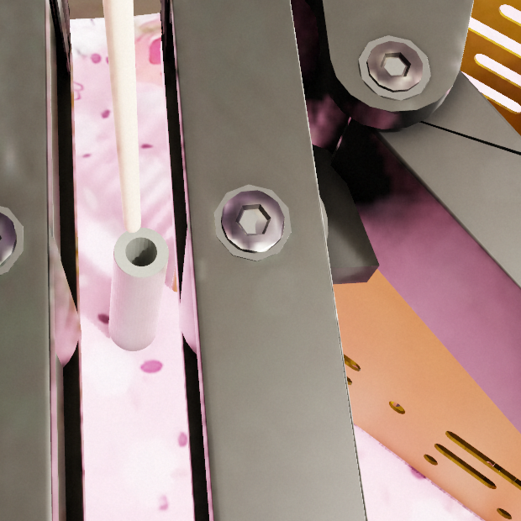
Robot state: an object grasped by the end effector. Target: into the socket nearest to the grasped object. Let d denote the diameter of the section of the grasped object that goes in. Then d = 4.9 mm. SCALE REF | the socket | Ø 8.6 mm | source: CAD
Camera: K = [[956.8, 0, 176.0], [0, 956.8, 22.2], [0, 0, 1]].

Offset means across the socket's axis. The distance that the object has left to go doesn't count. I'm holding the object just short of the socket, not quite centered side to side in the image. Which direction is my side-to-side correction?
Rightward.

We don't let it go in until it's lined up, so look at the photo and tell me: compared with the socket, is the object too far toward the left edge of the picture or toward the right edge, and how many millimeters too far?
Toward the left edge, 3.0 mm

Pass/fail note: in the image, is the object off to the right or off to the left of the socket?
Off to the left

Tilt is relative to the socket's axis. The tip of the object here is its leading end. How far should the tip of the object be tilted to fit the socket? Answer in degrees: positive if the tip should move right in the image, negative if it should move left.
-4°

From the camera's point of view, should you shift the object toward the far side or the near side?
The near side

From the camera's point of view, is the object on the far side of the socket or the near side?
The far side
